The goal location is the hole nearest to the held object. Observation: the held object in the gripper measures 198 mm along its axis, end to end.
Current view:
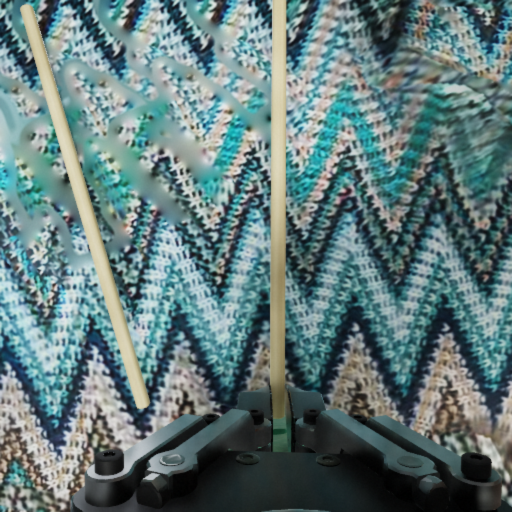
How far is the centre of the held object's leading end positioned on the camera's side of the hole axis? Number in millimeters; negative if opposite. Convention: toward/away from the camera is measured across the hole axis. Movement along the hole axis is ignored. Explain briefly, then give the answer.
Leading end at (277, 417), hole at (278, 431)
Gap along the axis ≈ 4.7 mm
Pushed straight in, it lands at (278, 429)
Its miss has a component of 2.5 px further from the camera
Scale that way ≈ 0.79 px/mm
Offset = 2.5 / 0.79 = 3.2 mm
Final answer: -3.2
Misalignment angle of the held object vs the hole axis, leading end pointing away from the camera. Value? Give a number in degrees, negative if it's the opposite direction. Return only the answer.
-3
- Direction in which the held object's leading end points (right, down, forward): [-0.01, 1.00, -0.06]
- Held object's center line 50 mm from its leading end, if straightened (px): (268, 298)
